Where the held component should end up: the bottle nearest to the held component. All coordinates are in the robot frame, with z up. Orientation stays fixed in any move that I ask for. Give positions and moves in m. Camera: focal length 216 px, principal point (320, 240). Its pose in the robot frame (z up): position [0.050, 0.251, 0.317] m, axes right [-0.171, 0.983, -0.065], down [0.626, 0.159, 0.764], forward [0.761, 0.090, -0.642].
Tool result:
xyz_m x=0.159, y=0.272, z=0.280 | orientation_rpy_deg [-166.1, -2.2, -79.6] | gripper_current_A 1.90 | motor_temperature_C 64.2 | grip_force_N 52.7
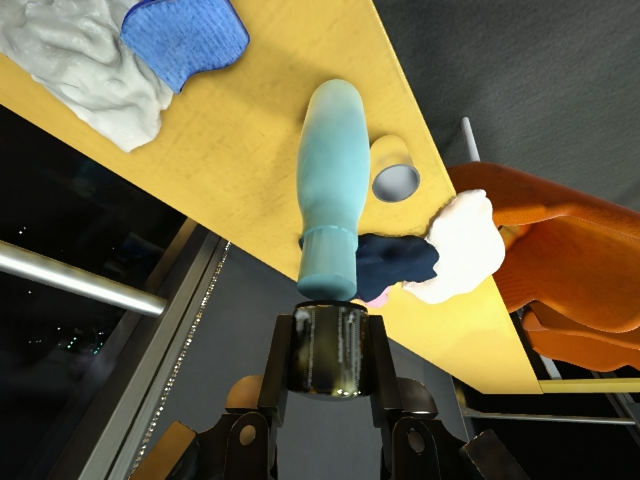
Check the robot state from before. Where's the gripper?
x=0.159, y=0.272, z=0.280
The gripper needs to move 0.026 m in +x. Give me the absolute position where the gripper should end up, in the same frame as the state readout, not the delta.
x=0.185, y=0.272, z=0.280
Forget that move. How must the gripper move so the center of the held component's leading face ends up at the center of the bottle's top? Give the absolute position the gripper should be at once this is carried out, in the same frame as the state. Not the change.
x=0.160, y=0.269, z=0.269
